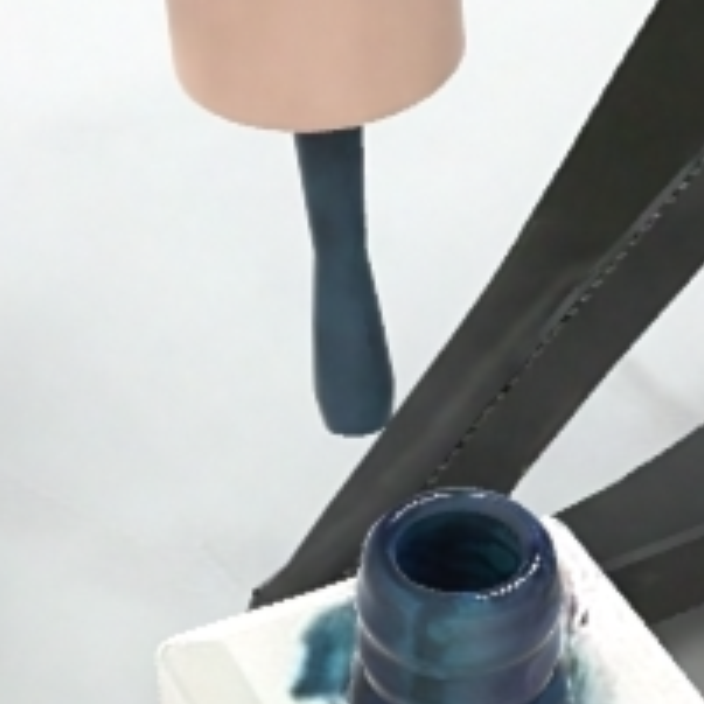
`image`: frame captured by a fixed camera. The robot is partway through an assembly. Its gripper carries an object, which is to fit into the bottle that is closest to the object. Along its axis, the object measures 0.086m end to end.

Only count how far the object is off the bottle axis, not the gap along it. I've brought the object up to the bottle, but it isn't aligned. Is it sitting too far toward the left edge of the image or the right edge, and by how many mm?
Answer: The left edge, 5.9 mm
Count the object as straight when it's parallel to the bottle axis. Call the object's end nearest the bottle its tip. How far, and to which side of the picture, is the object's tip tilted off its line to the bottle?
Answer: 3° to the right
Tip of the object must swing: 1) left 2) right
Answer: 1
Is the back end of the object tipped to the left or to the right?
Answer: left
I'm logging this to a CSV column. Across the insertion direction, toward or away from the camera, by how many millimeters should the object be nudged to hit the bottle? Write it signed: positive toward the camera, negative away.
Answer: 4.5
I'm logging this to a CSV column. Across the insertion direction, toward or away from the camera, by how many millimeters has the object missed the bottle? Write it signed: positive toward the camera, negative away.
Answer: -4.5
